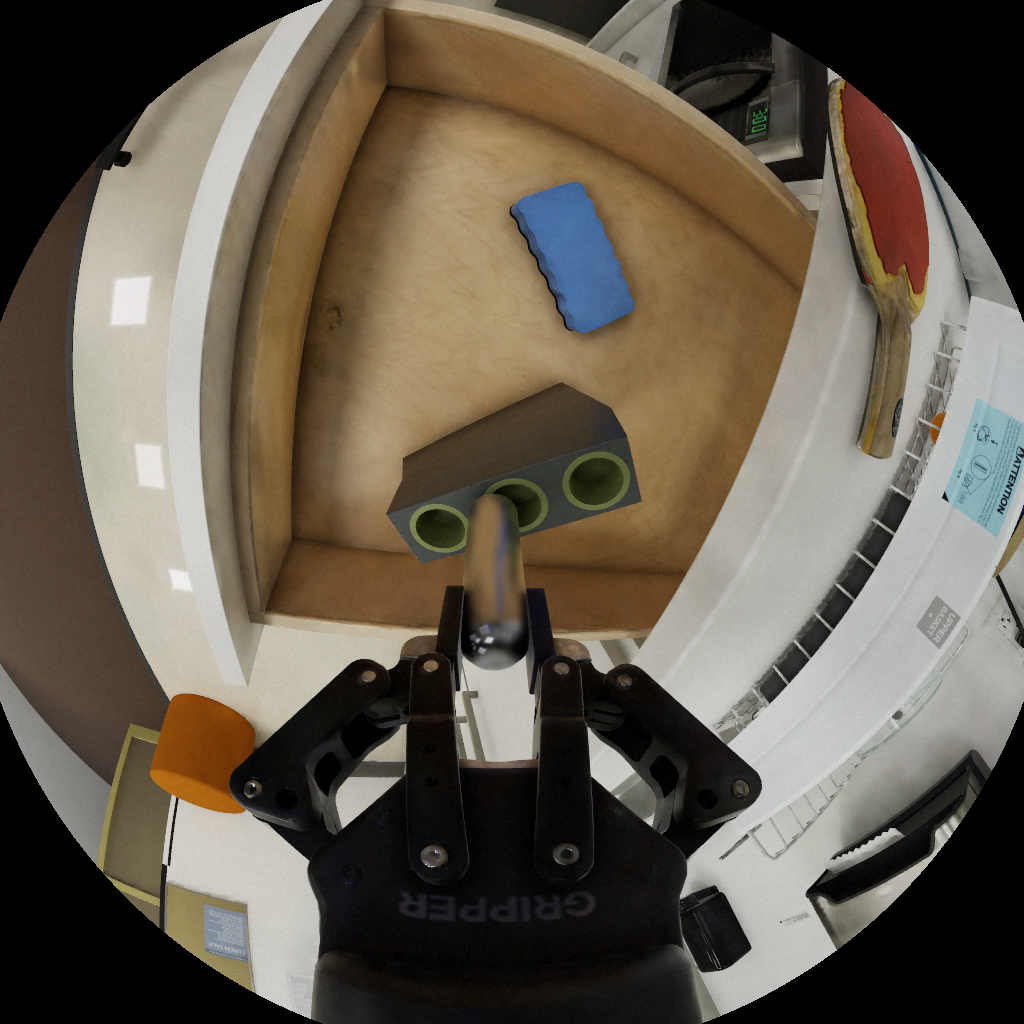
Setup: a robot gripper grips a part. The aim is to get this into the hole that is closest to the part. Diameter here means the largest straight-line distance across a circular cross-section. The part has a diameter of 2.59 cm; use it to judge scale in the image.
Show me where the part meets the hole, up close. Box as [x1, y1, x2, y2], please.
[420, 460, 630, 670]
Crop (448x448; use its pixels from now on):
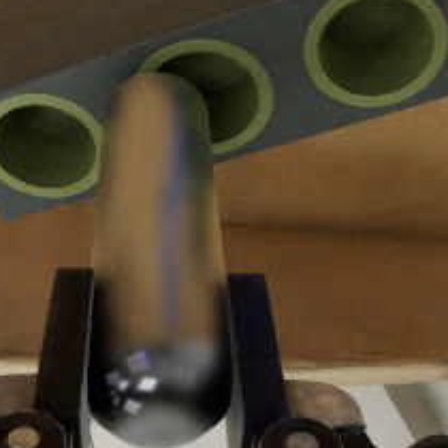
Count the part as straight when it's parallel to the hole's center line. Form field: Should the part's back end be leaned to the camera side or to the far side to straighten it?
The back end should be leaned 4° to the far side.
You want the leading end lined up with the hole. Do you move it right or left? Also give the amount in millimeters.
Right, 11.4 mm
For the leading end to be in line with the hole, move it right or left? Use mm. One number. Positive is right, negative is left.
11.4
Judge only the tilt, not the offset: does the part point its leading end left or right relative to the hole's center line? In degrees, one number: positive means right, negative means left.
-4
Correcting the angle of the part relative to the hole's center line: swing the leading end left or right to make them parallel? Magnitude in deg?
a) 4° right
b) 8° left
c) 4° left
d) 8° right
a
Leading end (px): [156, 113]
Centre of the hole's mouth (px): [201, 100]
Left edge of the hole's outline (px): [144, 96]
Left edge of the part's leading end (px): [105, 112]
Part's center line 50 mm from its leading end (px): [157, 249]
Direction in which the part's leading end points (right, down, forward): [-0.05, -0.54, 0.84]
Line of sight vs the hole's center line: 36°
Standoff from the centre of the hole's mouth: 6.1 mm
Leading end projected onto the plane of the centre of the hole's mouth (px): [157, 99]
